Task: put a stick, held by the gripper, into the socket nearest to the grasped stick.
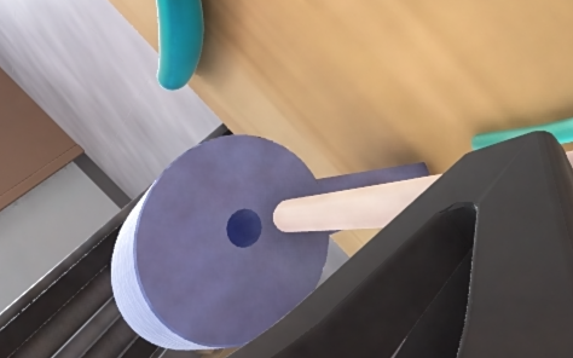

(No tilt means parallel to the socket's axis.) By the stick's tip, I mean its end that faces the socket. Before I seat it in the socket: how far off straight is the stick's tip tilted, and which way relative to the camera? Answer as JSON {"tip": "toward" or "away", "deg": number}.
{"tip": "away", "deg": 2}

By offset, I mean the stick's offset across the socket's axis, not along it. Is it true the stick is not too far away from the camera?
No

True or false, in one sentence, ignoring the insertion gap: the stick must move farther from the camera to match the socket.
False, it must not move farther from the camera.

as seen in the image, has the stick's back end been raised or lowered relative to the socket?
it's been lowered.

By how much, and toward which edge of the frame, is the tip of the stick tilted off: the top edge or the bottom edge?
9° toward the top edge
